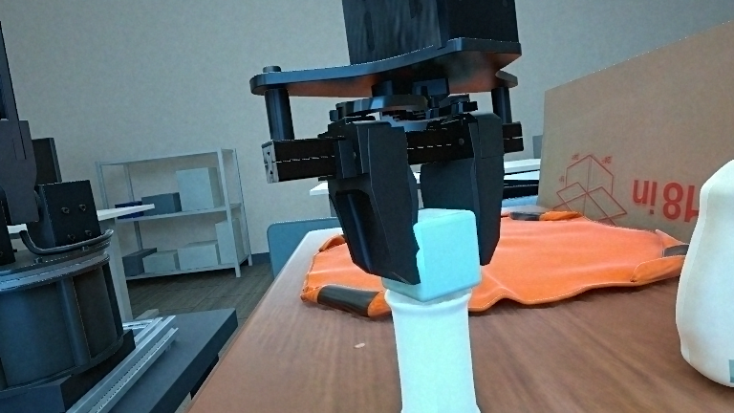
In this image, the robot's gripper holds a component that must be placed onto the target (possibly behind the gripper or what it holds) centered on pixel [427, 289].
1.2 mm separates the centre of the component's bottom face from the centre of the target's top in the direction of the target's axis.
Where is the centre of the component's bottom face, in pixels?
[430, 287]
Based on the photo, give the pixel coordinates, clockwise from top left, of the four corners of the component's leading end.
[380, 288], [436, 272], [484, 285], [422, 305]
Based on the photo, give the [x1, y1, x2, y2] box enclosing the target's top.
[384, 276, 472, 305]
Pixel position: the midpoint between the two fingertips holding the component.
[427, 274]
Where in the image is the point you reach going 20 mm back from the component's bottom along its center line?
[424, 228]
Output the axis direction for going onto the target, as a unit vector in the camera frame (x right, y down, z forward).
[0.11, 0.99, 0.11]
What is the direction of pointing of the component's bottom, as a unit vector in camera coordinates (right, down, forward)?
[0.12, 0.99, 0.10]
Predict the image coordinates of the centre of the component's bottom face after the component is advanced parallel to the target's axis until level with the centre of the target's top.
[430, 290]
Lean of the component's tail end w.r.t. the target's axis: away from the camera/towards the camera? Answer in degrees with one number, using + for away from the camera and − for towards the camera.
1
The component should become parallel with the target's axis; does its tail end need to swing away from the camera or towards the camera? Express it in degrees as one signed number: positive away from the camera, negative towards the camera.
-1
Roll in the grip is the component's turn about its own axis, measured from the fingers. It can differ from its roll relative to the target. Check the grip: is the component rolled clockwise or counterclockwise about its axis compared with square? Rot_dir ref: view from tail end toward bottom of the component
Clockwise
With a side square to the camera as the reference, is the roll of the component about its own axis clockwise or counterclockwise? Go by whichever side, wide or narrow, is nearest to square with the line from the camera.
Counterclockwise
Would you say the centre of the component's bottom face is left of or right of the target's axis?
Right
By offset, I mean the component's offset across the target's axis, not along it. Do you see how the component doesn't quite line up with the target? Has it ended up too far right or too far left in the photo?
It's ended up too far right.
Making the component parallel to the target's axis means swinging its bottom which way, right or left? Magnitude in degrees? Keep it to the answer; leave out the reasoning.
0°
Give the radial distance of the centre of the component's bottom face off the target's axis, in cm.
0.19 cm
